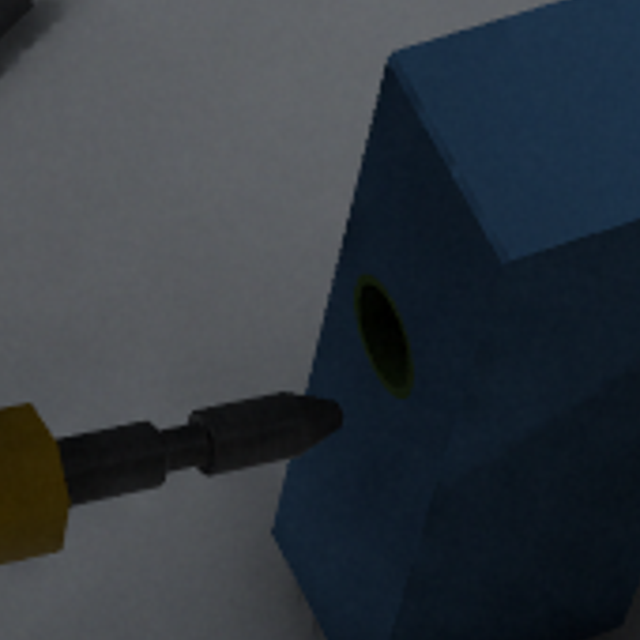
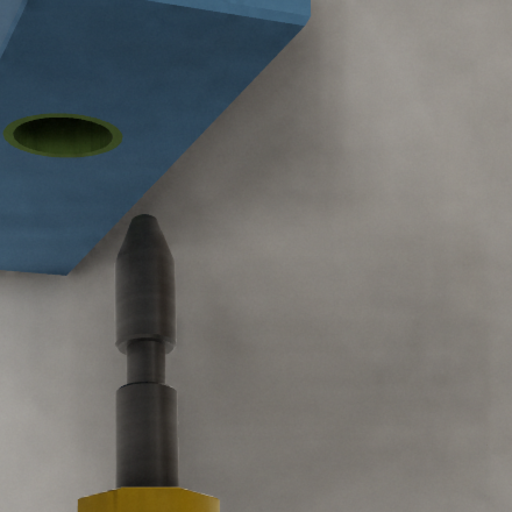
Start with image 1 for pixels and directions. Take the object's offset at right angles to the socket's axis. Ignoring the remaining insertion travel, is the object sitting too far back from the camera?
No.
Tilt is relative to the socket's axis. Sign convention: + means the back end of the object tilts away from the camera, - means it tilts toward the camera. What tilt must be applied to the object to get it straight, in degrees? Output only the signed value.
+7
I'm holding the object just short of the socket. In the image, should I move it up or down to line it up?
up
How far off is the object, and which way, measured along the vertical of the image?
5.3 mm toward the bottom
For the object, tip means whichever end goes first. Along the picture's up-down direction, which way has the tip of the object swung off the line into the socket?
Downward
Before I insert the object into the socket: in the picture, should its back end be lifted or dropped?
Dropped
